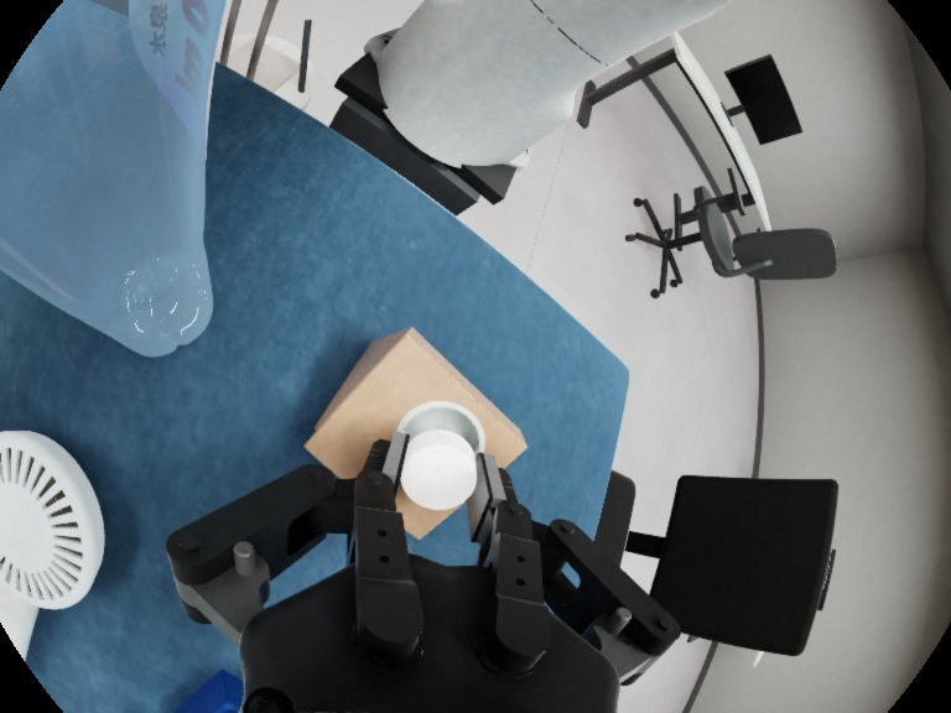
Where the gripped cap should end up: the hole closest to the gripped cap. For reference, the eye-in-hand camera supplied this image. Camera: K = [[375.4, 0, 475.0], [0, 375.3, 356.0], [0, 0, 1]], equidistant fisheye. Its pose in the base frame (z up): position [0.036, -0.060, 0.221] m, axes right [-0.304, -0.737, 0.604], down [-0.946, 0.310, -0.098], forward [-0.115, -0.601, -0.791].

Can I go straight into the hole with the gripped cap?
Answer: Yes. It's lined up and straight, so slide it straight in.
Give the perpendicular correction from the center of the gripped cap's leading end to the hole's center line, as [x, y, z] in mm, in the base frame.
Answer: [1.6, -0.4, 0.5]
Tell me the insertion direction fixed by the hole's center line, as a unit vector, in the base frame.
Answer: [0.09, -0.61, -0.79]
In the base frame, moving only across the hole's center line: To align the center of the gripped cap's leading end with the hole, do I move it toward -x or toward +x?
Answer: +x
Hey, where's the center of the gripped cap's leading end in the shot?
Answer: (438, 463)
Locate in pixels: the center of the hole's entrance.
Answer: (440, 443)
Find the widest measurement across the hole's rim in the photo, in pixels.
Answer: 78
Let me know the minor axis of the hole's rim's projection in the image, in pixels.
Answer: 69
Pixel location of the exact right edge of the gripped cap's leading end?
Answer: (475, 465)
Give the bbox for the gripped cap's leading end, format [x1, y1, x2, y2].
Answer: [402, 429, 475, 494]
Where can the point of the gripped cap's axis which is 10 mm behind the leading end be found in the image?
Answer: (438, 474)
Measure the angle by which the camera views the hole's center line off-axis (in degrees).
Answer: 24.8
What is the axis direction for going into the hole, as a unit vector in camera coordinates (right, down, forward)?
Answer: [-0.06, -0.20, 0.98]
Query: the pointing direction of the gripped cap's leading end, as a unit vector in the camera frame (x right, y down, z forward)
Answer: [-0.08, -0.19, 0.98]
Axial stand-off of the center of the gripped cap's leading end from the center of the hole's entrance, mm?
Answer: 17.0 mm
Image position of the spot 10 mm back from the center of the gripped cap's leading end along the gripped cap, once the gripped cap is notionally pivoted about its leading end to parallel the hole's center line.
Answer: (438, 474)
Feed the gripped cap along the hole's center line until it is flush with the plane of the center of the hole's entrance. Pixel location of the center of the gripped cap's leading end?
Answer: (440, 446)
